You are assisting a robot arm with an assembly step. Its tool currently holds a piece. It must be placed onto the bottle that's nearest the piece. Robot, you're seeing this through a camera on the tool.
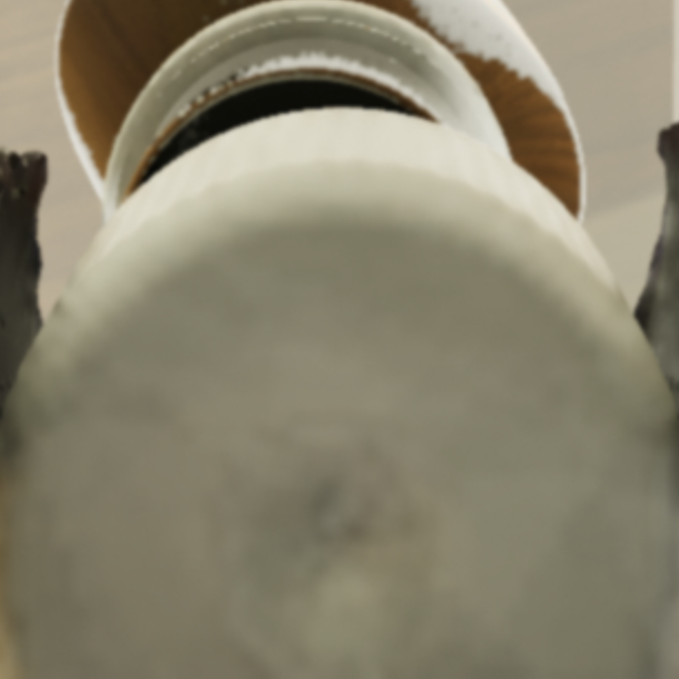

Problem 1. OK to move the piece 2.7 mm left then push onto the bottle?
No. Swing the piece's rear end 2.8 degrees farther from the camera, pivoting on its leading end. Then make that move, and push it straight on.
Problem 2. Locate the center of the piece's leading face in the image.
(341, 430)
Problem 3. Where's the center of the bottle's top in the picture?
(304, 272)
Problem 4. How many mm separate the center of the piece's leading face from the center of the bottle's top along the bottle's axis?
27.3 mm
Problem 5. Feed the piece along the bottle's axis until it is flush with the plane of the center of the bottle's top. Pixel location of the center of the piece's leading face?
(346, 274)
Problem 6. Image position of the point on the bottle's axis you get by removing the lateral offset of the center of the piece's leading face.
(287, 428)
